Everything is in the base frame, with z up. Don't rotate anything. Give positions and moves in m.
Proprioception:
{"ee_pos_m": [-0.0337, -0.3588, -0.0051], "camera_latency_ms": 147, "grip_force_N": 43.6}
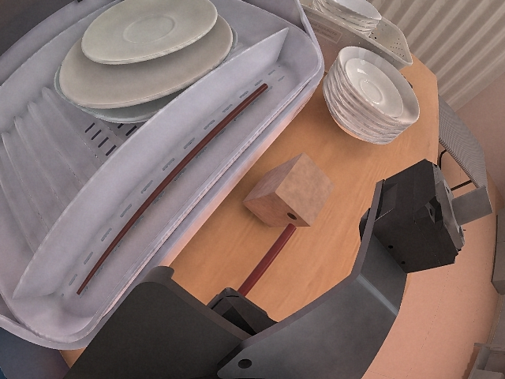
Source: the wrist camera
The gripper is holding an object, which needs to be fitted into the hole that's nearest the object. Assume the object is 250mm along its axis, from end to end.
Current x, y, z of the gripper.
[-0.0337, -0.3588, -0.0051]

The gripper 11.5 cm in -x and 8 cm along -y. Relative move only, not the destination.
[-0.1150, -0.0800, 0.0000]
